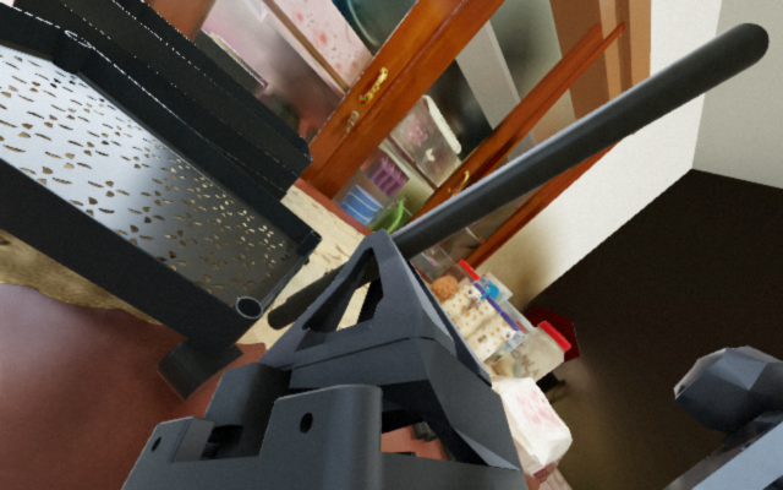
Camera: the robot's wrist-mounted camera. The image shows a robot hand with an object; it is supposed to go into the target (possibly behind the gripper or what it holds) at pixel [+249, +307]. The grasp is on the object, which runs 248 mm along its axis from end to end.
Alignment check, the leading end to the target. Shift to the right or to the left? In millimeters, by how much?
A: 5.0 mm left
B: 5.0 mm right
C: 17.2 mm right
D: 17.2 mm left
D
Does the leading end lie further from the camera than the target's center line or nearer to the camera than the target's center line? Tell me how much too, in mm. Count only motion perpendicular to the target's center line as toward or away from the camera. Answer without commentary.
Further, 0.3 mm
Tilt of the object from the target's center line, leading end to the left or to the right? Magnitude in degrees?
Left, 13°
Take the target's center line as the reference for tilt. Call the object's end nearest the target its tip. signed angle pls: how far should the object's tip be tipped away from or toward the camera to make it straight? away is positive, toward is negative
-7°
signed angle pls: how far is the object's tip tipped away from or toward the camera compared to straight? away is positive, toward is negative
+7°
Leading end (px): (275, 320)
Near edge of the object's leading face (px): (269, 327)
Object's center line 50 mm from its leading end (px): (336, 284)
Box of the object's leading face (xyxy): [266, 310, 284, 330]
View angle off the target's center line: 49°
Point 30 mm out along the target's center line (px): (278, 274)
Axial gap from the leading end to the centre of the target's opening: 3.3 mm
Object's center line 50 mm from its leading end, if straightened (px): (325, 266)
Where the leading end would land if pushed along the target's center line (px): (272, 323)
